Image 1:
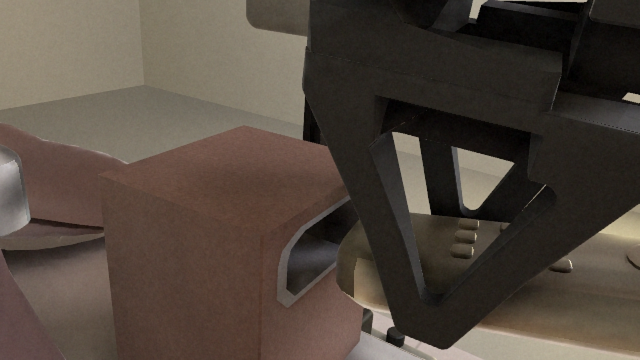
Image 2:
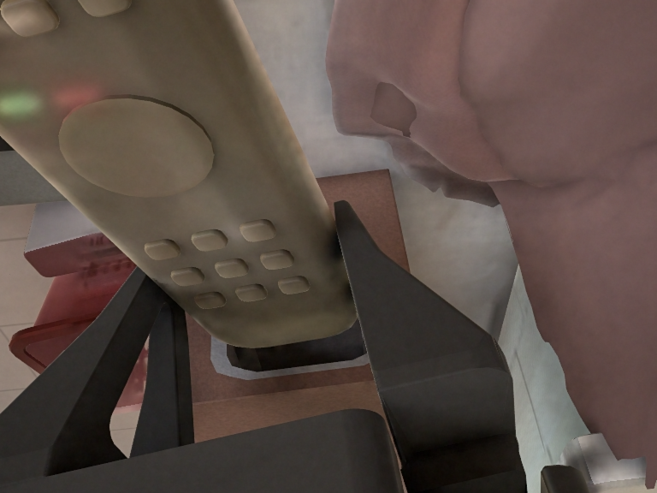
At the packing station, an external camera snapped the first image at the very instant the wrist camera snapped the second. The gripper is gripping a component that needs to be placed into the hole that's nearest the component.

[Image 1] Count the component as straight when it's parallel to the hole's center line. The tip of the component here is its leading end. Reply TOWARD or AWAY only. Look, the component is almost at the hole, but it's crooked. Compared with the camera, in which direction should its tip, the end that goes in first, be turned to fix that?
AWAY

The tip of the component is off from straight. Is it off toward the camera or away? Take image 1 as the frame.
toward

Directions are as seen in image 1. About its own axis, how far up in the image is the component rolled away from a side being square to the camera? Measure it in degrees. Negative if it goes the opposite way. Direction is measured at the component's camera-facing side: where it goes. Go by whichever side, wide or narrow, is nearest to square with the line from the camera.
-25

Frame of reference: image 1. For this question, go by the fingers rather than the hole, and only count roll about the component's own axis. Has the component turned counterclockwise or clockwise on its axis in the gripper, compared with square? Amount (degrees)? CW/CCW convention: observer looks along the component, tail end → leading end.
7° clockwise

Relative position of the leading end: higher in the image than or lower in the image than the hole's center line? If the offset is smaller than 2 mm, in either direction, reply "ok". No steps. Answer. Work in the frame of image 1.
ok

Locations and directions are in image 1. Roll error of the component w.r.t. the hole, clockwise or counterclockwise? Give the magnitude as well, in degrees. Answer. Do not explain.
4° clockwise

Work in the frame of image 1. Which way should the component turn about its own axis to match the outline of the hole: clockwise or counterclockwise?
Counterclockwise
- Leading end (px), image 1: [346, 248]
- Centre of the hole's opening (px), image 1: [326, 242]
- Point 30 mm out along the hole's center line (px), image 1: [414, 273]
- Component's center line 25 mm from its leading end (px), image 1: [426, 259]
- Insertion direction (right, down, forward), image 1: [-0.85, -0.25, 0.46]
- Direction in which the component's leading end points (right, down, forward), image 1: [-0.94, -0.09, 0.33]
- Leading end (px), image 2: [297, 323]
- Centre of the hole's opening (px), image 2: [302, 334]
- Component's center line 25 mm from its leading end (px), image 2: [267, 282]
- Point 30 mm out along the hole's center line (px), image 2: [288, 273]
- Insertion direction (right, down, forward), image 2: [0.09, 0.63, 0.77]
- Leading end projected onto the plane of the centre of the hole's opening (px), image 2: [300, 335]
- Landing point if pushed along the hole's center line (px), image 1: [327, 241]
